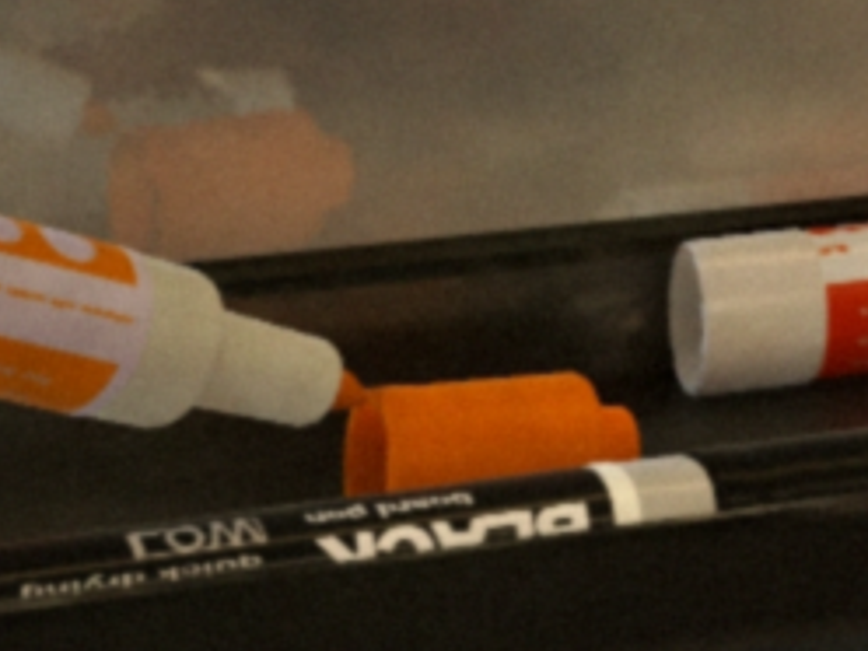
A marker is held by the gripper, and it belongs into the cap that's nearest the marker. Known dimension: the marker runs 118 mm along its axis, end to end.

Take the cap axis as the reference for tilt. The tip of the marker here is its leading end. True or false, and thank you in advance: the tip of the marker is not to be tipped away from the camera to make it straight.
True

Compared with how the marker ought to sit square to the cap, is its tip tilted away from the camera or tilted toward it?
Away from the camera

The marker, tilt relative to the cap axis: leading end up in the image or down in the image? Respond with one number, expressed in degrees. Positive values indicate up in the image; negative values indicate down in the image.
-15

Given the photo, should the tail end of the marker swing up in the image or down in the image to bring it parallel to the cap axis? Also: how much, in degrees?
15 deg down

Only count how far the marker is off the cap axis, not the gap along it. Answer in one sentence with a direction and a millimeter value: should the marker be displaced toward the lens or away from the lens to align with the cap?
It should be displaced 5 mm away from the lens.

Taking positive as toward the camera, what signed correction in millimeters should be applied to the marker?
-5 mm

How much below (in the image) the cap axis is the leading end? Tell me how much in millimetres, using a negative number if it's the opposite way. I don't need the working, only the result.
-8

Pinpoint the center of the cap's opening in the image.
[367, 471]

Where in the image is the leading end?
[362, 396]

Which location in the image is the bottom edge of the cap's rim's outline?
[368, 537]

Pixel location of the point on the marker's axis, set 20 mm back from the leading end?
[216, 347]

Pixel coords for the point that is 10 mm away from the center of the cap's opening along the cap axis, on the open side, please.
[278, 474]

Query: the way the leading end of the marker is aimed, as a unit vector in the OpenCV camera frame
[0.74, 0.31, 0.59]

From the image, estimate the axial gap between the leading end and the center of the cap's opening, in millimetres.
2

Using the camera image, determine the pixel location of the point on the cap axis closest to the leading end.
[351, 472]

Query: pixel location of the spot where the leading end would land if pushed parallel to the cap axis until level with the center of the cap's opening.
[378, 396]
